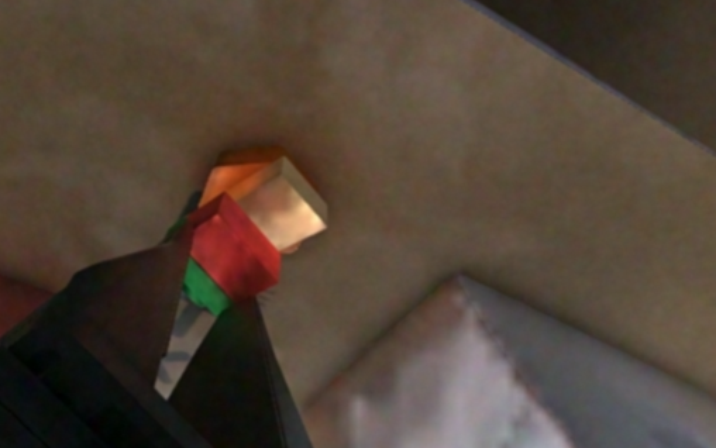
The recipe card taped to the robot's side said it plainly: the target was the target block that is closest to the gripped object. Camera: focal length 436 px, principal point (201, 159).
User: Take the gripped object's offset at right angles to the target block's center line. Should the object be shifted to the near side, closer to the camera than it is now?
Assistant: No
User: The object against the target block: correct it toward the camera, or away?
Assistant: away
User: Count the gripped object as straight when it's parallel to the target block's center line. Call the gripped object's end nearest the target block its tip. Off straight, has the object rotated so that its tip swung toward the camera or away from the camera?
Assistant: Away from the camera
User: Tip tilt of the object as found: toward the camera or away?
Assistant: As found, the tip is tilted 6° away from the camera.
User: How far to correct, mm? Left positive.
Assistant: -7 mm
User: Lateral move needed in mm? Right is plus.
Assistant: 7 mm
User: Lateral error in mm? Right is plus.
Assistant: -7 mm
